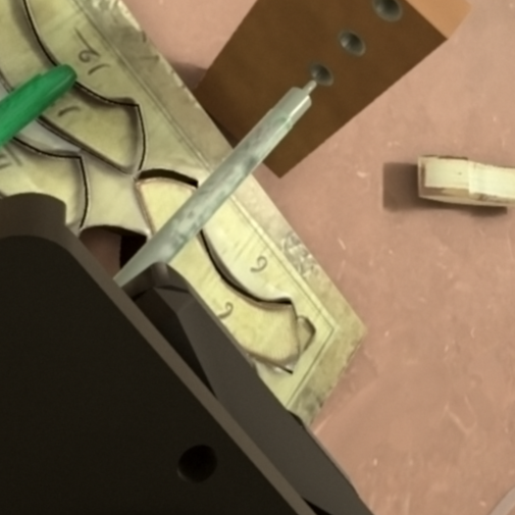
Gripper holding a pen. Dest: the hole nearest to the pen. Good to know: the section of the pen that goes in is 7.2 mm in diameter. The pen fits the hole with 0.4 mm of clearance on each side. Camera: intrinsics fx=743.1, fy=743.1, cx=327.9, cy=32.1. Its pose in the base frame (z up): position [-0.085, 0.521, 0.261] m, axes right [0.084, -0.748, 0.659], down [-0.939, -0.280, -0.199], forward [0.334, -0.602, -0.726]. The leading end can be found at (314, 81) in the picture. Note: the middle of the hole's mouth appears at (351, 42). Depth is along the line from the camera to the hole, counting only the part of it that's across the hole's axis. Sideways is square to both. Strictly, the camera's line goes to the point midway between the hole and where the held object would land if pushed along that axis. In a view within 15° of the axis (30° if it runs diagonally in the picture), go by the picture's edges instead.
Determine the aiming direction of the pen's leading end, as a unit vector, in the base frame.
[0.79, -0.62, 0.03]
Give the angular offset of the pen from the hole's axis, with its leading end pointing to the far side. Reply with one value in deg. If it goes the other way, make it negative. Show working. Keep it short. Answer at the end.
If it were straight, the pen would be seen about 54° from end-on
It's seen about 56° from end-on
Its rear end leans 56 - 54 = 2° to the far side, so its leading end points to the near side
=> -2
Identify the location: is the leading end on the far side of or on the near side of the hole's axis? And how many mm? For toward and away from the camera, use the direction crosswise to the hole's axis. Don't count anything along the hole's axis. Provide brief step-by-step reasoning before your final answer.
Leading end at (314, 81), hole at (351, 42)
Gap along the axis ≈ 20.0 mm
Pushed straight in, it lands at (349, 42)
Its miss has a component of 1.0 px to the far side
Scale that way ≈ 2.09 px/mm
Offset = 1.0 / 2.09 = 0.5 mm
=> 0.5 mm to the far side
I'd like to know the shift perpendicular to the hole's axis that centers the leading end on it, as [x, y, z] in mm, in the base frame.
[-0.1, -0.1, 0.6]
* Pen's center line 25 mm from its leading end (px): (263, 138)
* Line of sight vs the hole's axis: 50°
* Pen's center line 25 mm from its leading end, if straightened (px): (264, 137)
